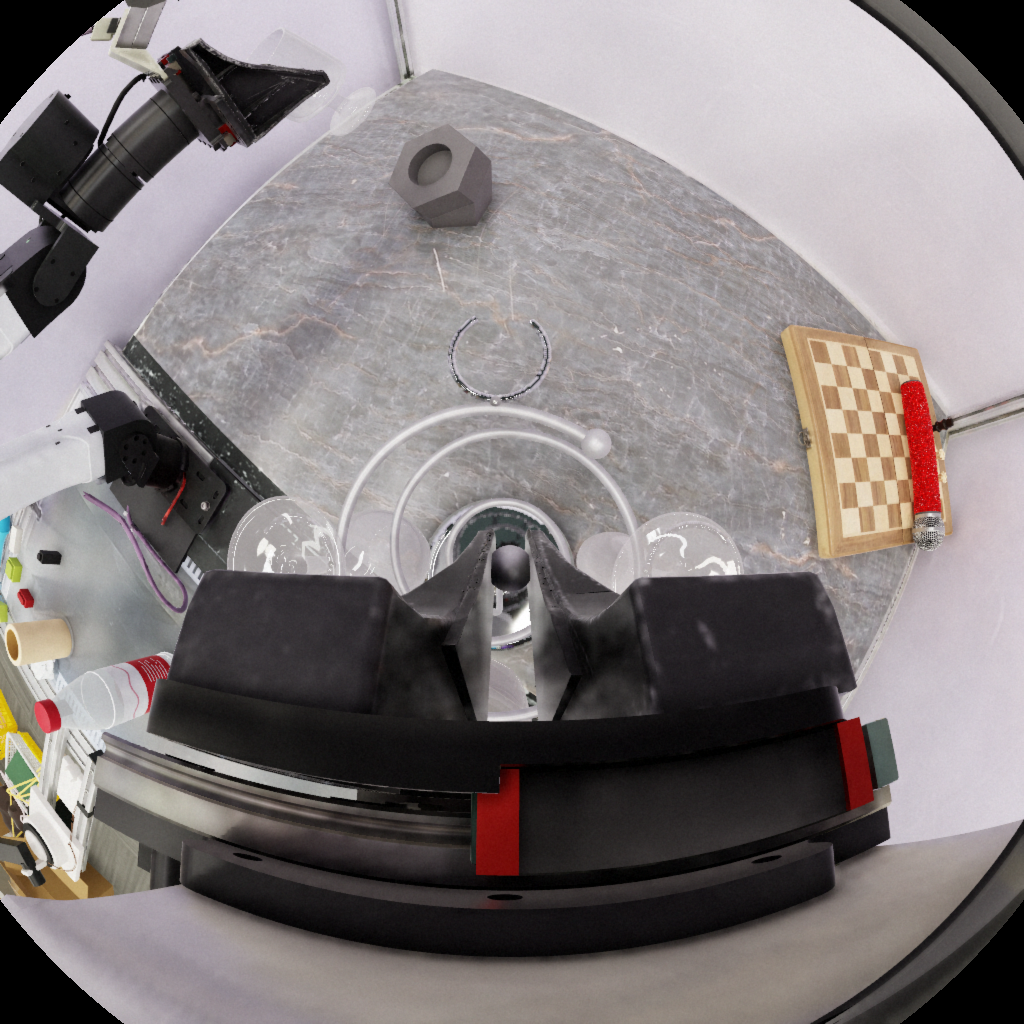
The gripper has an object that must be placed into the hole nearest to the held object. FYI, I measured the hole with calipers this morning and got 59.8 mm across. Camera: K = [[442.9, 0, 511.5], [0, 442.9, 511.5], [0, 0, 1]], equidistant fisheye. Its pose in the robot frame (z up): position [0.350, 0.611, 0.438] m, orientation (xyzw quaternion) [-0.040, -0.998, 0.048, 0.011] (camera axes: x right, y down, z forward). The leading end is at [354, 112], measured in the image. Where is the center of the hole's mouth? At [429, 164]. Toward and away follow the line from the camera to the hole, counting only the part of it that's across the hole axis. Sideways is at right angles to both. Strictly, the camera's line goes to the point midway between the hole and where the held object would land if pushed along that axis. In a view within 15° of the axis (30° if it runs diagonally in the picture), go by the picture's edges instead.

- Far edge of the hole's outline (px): [415, 154]
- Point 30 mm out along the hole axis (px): [415, 154]
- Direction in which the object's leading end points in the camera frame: [0.46, -0.15, 0.88]
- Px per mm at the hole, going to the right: 0.8
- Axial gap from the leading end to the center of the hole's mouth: 141.9 mm
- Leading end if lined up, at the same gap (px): [350, 111]
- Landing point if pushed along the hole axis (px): [433, 165]

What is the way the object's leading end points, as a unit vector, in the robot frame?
[-0.49, -0.19, -0.85]

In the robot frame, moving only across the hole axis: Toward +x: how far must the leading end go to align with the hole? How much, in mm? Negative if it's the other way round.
+4.7

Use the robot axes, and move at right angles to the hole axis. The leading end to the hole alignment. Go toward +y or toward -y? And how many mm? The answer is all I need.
4.8 mm -y

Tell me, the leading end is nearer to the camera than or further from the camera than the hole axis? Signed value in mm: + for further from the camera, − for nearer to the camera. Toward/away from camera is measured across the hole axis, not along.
-6.6

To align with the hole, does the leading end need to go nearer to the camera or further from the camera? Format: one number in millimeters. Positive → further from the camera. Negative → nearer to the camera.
+6.6

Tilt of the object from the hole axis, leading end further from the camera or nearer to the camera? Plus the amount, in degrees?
8 deg nearer

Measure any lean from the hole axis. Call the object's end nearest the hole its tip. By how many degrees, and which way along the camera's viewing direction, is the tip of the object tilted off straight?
8° toward the camera
